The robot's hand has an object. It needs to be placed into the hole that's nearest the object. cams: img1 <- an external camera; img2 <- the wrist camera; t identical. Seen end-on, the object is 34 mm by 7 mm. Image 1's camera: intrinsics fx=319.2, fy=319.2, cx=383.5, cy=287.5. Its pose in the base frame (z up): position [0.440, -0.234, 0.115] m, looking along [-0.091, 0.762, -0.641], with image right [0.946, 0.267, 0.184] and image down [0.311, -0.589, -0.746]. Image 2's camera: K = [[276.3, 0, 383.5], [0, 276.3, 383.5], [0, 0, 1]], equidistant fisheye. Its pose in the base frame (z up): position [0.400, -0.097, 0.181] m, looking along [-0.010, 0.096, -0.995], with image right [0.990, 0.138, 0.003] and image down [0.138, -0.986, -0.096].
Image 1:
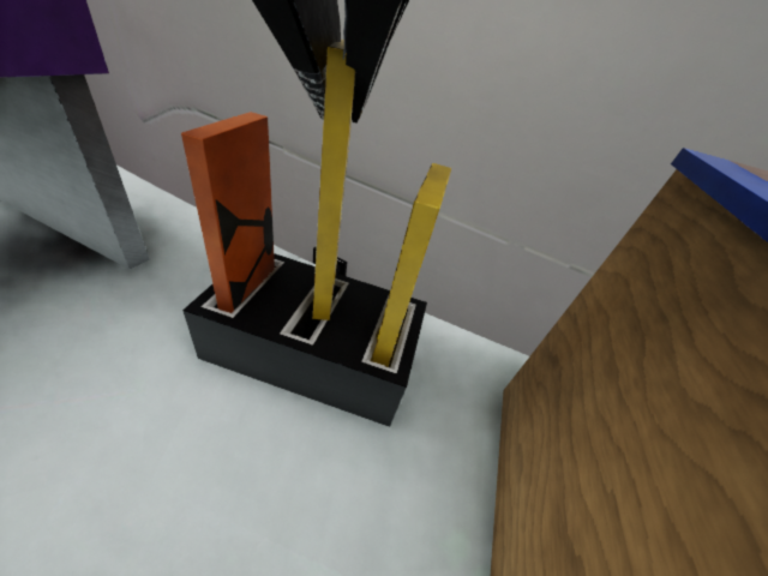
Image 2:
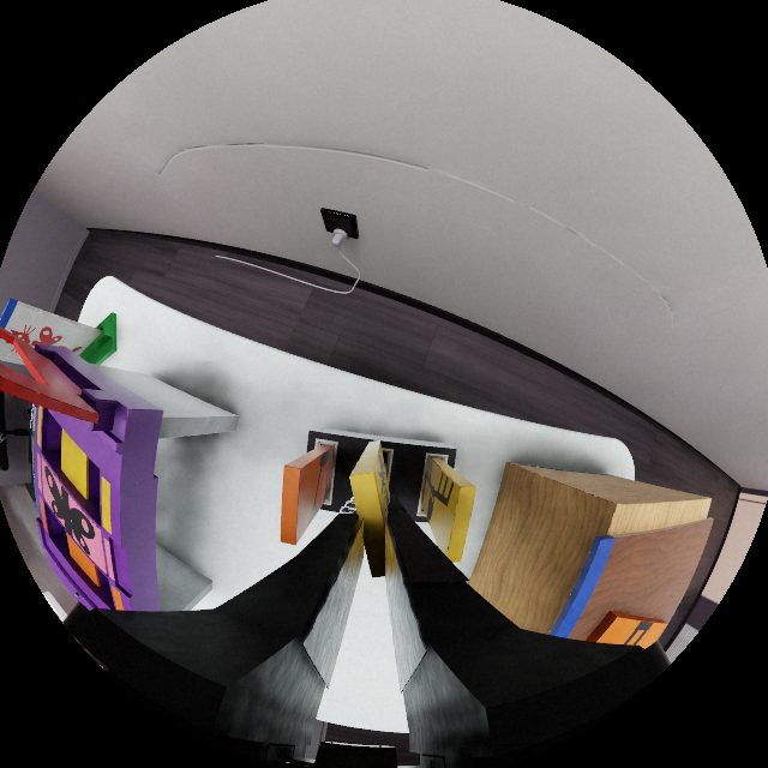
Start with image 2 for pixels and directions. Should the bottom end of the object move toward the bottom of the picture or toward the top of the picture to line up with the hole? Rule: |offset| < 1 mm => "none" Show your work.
Leading end at (379, 468), hole at (377, 480)
Gap along the axis ≈ 0.6 mm
Pushed straight in, it lands at (379, 468)
Its miss has a component of 12.6 px toward the top of the picture
Scale that way ≈ 1.57 px/mm
Offset = 12.6 / 1.57 = 8.0 mm
Answer: down
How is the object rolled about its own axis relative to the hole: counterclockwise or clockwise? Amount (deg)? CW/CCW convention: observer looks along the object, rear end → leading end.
counterclockwise, 17 degrees
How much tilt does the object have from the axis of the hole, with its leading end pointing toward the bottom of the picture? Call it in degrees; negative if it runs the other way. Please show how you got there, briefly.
Leading end at (379, 468)
50 mm back along its center line: (377, 490)
If it were straight, that would be at (377, 492)
The difference has a component of 1.5 px toward the top of the picture
At about 2.19 px/mm, that's 1.5 / 2.19 = 0.7 mm
Its rear end leans asin(0.7 / 50) = 1° that way, so its leading end points toward the bottom of the picture
Answer: 1
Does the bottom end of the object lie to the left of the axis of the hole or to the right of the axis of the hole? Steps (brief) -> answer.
Leading end at (379, 468), hole at (377, 480)
Gap along the axis ≈ 0.6 mm
Pushed straight in, it lands at (379, 468)
Its miss has a component of 1.5 px right
Scale that way ≈ 1.65 px/mm
Offset = 1.5 / 1.65 = 0.9 mm
Answer: right
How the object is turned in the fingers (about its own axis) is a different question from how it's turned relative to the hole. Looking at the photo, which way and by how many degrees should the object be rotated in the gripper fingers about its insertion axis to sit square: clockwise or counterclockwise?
clockwise, 13°
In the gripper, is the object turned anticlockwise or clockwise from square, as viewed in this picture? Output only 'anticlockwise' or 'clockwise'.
anticlockwise
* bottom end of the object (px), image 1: (325, 293)
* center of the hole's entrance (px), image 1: (318, 305)
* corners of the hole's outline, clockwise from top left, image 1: (323, 277), (344, 283), (310, 340), (286, 331)
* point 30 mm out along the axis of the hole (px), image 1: (322, 249)
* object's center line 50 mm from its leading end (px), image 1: (334, 189)
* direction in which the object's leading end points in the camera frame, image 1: [-0.18, 0.76, 0.63]
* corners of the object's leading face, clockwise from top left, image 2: (368, 442), (380, 440), (389, 493), (378, 495)
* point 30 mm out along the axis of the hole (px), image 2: (376, 495)
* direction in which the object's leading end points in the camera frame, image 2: [0.00, 0.11, 0.99]
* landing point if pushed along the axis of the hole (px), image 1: (325, 294)
